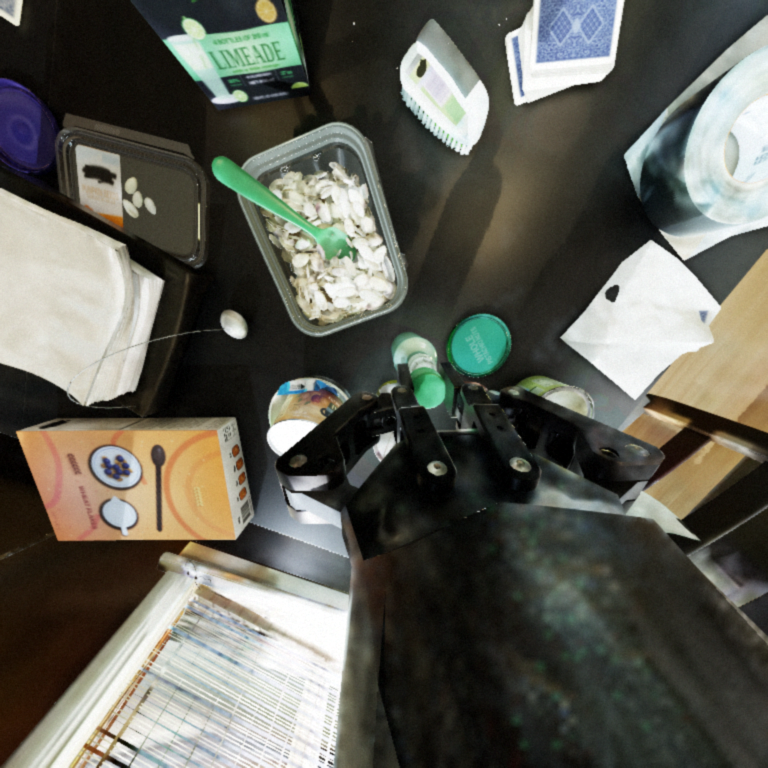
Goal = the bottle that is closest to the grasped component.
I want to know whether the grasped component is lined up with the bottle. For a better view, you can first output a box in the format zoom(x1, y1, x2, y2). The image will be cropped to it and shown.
zoom(380, 340, 480, 440)
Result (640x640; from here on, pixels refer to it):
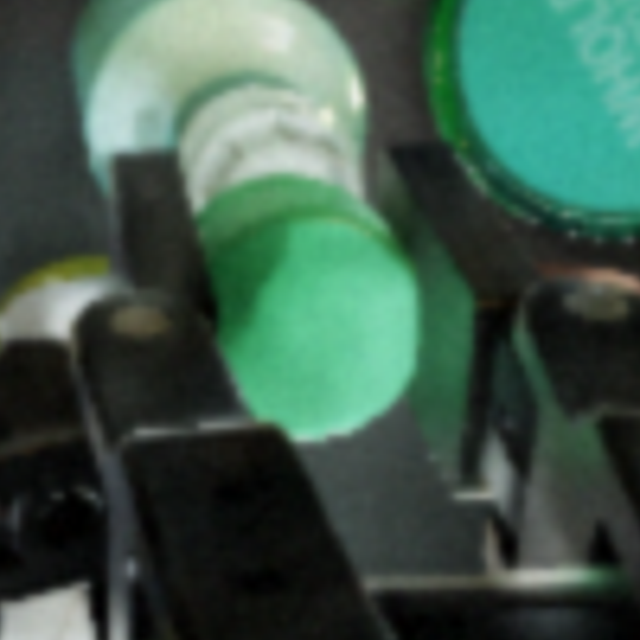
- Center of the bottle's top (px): (291, 216)
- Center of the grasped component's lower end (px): (278, 279)
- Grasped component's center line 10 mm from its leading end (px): (292, 302)
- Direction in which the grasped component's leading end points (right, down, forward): [0.00, -0.25, 0.97]
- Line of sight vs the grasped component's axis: 17°
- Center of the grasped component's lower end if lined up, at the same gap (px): (330, 271)
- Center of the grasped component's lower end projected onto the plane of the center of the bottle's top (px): (245, 222)
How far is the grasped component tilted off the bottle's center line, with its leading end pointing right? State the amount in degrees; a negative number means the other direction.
0
